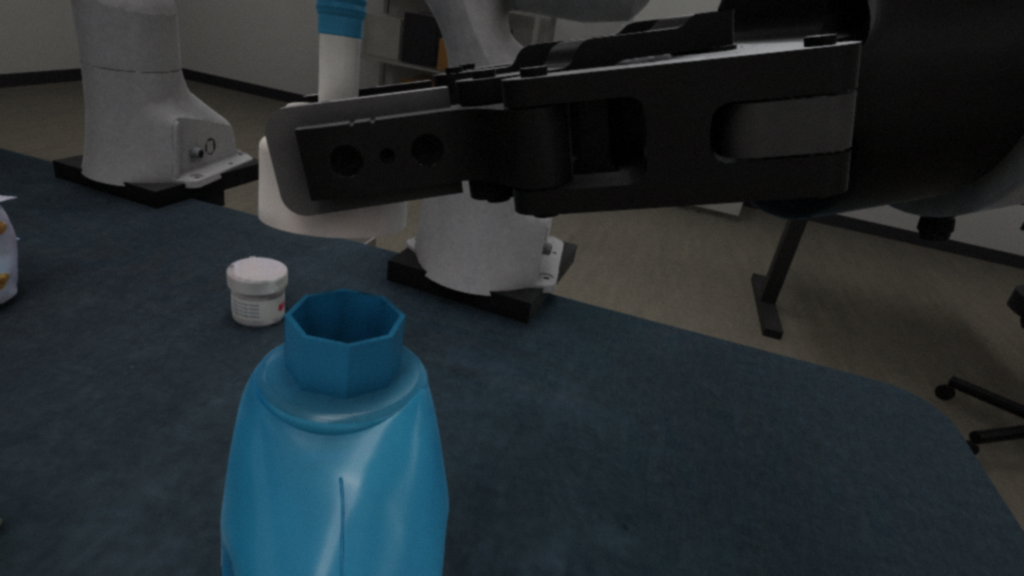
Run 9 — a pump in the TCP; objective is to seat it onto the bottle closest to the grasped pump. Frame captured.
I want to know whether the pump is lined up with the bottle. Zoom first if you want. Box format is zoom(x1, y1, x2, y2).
zoom(80, 0, 560, 480)
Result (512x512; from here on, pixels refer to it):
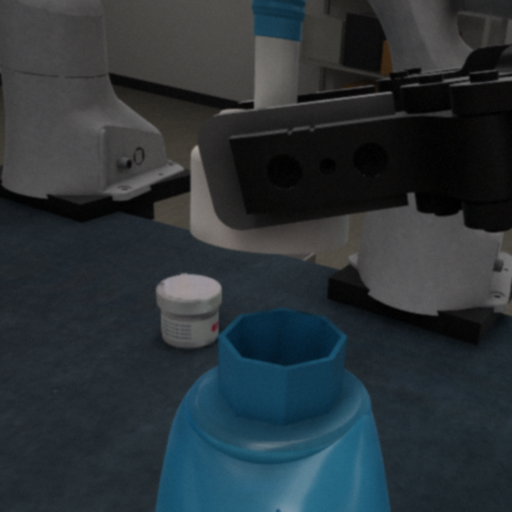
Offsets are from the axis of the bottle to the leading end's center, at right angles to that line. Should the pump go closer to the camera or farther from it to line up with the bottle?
Closer
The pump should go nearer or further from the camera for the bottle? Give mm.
Nearer, 8.3 mm.
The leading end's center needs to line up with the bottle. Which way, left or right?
right
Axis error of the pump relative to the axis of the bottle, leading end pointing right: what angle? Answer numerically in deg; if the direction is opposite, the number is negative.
0
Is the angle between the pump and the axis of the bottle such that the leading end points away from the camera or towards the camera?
towards
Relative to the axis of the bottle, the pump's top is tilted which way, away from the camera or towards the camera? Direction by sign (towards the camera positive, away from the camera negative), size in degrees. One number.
-7
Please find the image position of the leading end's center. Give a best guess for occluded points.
(271, 233)
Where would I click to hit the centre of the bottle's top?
(284, 336)
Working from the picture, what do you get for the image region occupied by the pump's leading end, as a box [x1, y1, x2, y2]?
[190, 216, 347, 254]
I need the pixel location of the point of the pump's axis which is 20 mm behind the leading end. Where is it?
(274, 147)
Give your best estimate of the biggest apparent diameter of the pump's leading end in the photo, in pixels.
158
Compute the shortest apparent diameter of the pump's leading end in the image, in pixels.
37
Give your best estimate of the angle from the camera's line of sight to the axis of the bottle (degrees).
60
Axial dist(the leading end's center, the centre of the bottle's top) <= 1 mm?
no
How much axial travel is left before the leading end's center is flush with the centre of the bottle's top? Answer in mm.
23.0 mm
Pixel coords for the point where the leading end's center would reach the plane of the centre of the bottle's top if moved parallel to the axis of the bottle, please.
(268, 319)
